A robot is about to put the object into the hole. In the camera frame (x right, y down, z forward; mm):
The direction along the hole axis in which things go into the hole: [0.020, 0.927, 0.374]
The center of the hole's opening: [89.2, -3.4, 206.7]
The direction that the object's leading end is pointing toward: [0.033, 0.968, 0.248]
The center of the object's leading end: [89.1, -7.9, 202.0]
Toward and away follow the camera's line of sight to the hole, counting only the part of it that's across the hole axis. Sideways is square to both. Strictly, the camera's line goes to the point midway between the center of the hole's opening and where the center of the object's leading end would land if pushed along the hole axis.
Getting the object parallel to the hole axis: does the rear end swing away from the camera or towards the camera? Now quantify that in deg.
7 deg towards

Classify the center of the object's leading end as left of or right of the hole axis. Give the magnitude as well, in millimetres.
1.1 mm right

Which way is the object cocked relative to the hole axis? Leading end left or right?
right

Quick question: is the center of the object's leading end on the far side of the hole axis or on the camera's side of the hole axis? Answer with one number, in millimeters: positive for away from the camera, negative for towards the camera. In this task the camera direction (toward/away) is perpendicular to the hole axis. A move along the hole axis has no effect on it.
-2.4
